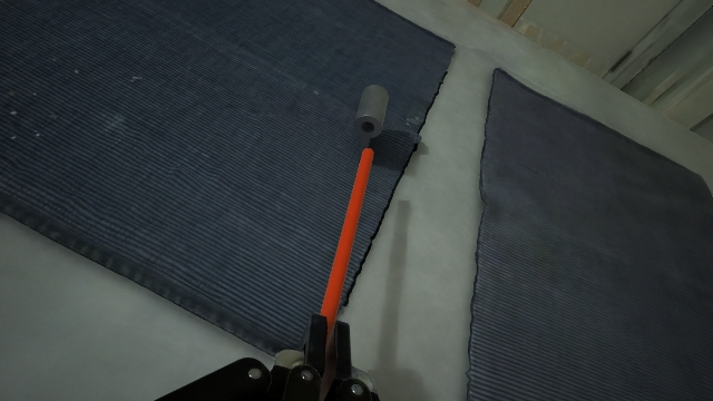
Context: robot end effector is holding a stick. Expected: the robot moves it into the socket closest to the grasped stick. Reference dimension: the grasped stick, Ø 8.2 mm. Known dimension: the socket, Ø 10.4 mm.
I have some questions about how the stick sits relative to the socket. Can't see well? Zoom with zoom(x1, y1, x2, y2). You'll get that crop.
zoom(300, 80, 420, 200)
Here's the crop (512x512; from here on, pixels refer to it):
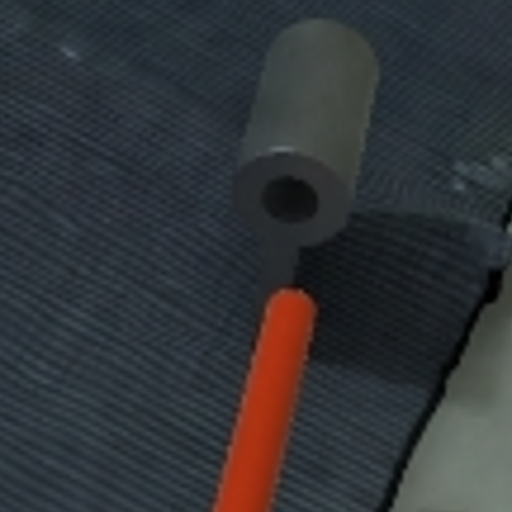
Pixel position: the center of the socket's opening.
(290, 200)
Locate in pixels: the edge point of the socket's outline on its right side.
(318, 207)
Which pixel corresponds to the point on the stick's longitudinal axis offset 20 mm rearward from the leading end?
(271, 391)
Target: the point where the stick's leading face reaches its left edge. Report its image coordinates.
(268, 301)
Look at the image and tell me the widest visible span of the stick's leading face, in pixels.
50
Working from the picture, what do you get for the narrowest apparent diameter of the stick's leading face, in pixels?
37
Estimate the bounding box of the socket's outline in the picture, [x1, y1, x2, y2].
[261, 177, 319, 223]
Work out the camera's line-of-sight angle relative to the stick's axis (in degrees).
42.3
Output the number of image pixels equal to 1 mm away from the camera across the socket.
4.4
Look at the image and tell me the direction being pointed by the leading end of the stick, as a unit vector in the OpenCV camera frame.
[0.18, -0.74, 0.65]
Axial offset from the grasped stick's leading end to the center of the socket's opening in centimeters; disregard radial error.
2.85 cm
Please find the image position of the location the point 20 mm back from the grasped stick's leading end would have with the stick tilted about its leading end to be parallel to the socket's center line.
(272, 393)
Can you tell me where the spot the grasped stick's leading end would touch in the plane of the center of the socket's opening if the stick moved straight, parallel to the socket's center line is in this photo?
(317, 197)
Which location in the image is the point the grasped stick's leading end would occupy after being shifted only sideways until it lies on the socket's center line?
(263, 310)
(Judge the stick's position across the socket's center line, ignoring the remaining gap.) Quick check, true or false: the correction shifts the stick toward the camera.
False
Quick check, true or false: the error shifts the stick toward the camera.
True
